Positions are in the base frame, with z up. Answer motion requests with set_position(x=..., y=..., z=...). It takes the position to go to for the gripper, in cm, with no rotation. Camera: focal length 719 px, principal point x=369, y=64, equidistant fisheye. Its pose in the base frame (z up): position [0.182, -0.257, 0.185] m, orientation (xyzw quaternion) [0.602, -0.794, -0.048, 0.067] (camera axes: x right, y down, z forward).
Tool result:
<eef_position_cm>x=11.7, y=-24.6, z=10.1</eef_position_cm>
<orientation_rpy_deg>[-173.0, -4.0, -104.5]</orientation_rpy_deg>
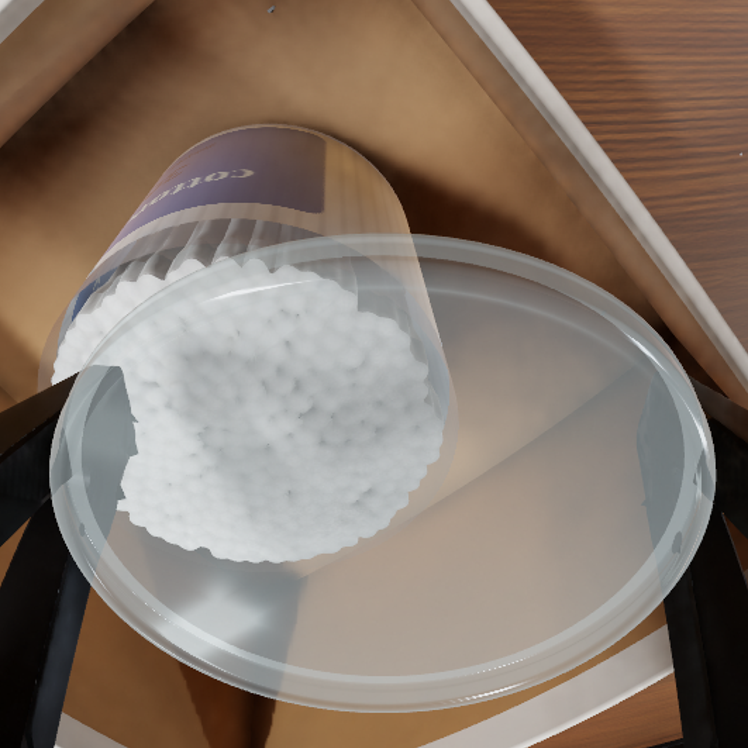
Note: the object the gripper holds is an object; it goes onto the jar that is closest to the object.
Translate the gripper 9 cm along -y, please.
set_position(x=11.7, y=-33.6, z=10.1)
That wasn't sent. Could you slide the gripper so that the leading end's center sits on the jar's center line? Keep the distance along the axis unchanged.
set_position(x=10.9, y=-22.1, z=10.1)
